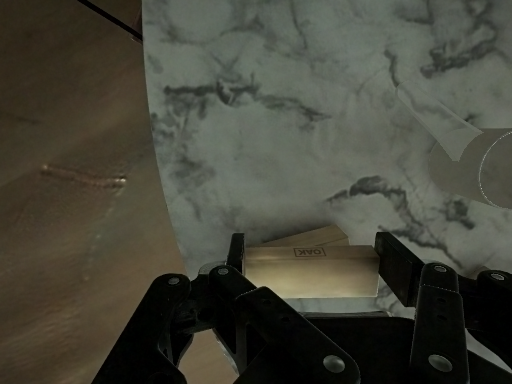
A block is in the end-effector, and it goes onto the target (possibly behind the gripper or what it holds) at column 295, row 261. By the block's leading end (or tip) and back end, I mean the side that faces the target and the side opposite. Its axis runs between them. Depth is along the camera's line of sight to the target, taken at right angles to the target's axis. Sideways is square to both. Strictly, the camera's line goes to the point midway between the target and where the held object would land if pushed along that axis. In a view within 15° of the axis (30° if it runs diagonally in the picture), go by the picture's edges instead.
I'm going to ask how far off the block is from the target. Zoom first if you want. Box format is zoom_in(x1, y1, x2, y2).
zoom_in(200, 110, 430, 340)
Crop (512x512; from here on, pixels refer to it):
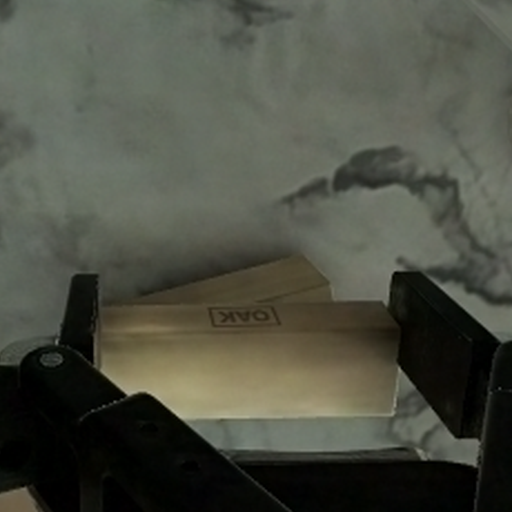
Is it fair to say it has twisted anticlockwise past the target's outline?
No
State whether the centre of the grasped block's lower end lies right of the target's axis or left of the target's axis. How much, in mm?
5.4 mm right
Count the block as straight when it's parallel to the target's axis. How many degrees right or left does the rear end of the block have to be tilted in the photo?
5° right.
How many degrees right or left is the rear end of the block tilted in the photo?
5° left.
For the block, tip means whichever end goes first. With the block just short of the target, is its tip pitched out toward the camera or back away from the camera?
Out toward the camera
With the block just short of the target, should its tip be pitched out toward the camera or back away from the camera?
Back away from the camera
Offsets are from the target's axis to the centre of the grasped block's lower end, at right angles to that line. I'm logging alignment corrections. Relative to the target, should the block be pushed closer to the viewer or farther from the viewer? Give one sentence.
It should be pushed farther from the viewer.
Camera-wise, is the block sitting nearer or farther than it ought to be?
nearer
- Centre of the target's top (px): (212, 338)
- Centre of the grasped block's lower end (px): (236, 344)
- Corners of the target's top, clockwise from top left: (81, 347), (332, 281), (341, 328), (95, 393)
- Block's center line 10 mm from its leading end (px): (243, 366)
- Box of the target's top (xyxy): [81, 281, 341, 393]
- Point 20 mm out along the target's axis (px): (227, 373)
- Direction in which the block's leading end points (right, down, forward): [-0.01, -0.31, 0.95]
